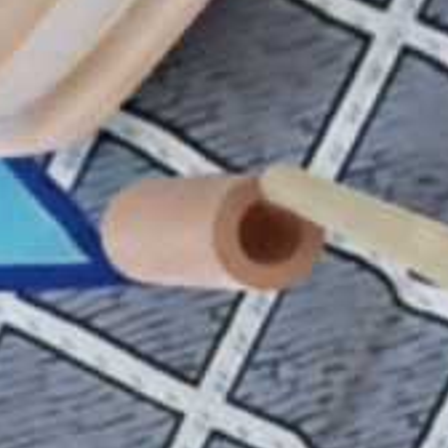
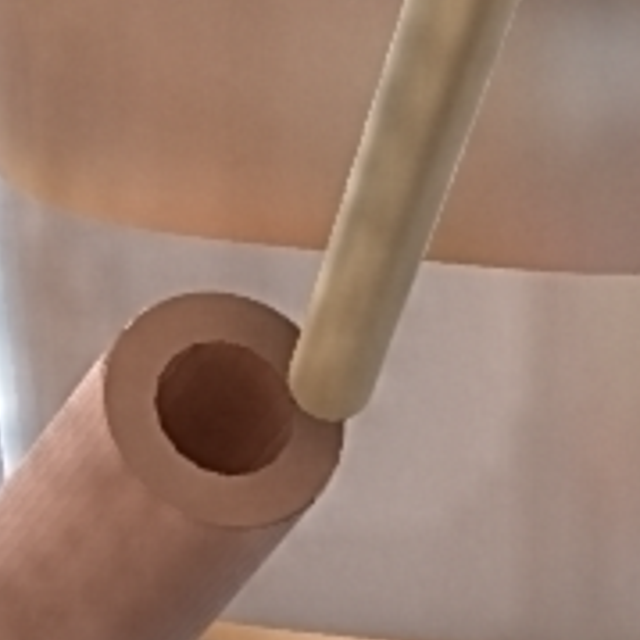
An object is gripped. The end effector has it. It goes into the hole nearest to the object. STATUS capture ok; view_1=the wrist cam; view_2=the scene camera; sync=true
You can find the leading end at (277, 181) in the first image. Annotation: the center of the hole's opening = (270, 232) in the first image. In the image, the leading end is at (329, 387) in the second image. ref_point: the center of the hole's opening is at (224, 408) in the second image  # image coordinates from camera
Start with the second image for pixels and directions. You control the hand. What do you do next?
Swing the object's back end 10° right, pivoting on its leading end. Shift the object 6.9 mm left and 2.2 mm down in the image. Then push it straight in.
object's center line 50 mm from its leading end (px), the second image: (440, 62)
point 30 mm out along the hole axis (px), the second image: (369, 228)
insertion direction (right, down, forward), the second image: [-0.35, 0.38, 0.86]
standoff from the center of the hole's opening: 0.9 mm
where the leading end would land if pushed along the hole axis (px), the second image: (325, 392)
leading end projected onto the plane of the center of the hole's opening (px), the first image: (275, 181)
